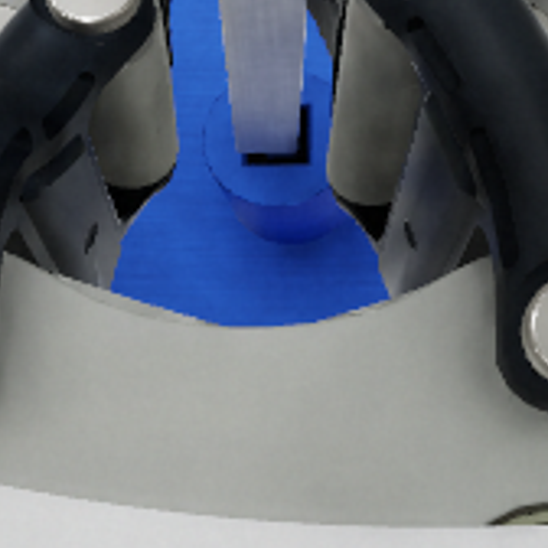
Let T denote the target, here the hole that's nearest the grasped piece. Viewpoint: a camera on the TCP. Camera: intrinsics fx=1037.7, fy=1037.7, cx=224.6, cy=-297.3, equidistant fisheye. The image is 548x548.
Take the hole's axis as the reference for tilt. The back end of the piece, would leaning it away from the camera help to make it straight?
Yes

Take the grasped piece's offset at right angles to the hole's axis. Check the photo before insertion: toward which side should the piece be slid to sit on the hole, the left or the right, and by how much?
The right, 2 mm

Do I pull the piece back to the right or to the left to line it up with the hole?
right

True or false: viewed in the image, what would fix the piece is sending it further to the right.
True

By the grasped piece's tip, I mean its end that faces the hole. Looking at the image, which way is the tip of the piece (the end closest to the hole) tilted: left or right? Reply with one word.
left
